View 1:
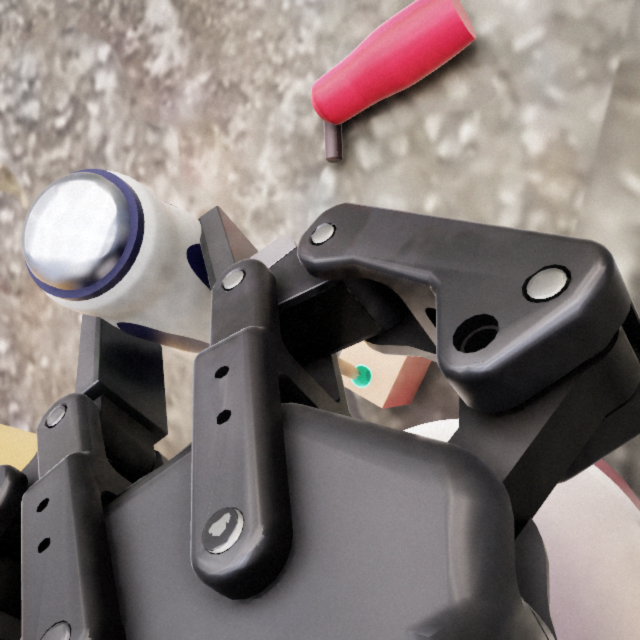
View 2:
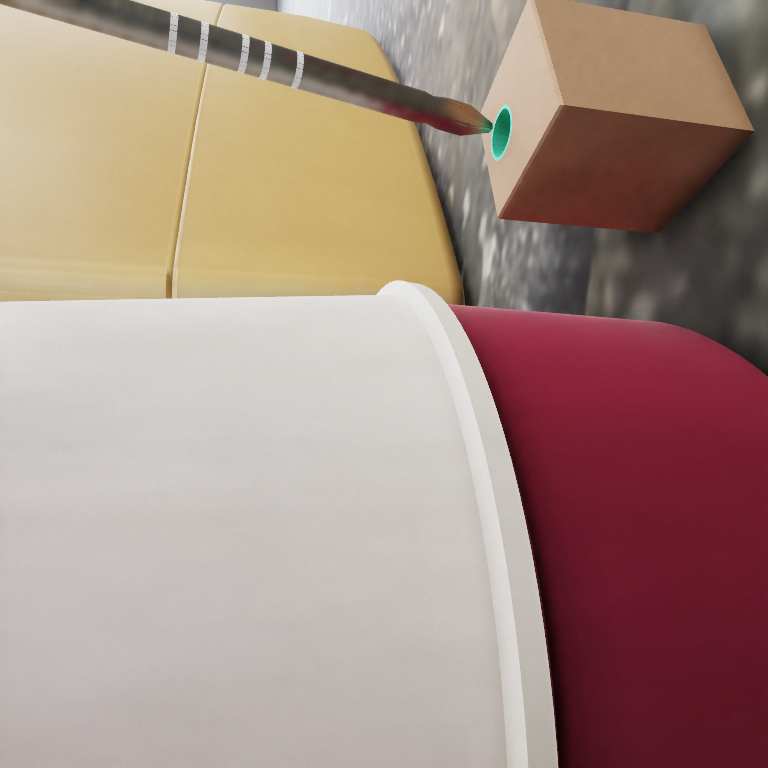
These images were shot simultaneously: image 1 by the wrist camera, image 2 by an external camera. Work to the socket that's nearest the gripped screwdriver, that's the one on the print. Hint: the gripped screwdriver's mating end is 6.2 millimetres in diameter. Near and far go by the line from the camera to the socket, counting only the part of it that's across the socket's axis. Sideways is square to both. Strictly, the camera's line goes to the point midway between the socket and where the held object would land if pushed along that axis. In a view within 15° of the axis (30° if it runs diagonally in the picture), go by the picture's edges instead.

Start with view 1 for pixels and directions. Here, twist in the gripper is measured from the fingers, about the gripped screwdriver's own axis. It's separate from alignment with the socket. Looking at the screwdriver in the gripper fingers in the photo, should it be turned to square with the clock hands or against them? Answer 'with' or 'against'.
with

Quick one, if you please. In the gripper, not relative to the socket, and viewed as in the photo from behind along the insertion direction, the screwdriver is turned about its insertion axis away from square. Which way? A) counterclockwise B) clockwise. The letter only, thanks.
A

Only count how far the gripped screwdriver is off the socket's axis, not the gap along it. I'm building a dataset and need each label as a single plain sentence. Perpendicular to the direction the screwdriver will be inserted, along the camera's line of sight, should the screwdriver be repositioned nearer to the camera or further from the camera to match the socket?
It should be repositioned nearer to the camera.

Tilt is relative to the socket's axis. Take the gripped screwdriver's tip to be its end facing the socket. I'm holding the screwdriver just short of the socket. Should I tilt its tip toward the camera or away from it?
Toward the camera.

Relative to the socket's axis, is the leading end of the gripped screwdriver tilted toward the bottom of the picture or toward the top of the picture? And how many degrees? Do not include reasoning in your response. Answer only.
Down, 9 degrees

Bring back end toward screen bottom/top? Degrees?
Toward screen bottom, 9°
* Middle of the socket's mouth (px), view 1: (361, 376)
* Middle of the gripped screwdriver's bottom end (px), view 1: (358, 375)
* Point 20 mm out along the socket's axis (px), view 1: (344, 377)
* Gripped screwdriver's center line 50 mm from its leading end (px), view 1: (325, 358)
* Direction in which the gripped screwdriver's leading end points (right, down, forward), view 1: [0.32, 0.21, 0.92]
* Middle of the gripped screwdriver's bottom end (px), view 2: (492, 128)
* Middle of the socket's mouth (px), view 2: (501, 133)
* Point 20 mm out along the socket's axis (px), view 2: (413, 122)
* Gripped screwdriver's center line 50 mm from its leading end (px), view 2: (267, 61)
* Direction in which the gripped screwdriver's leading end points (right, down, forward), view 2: [0.91, 0.07, 0.41]
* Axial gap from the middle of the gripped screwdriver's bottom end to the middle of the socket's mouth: 1.8 mm
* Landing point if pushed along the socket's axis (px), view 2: (500, 129)
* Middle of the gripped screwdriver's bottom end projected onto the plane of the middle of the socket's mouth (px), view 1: (359, 375)
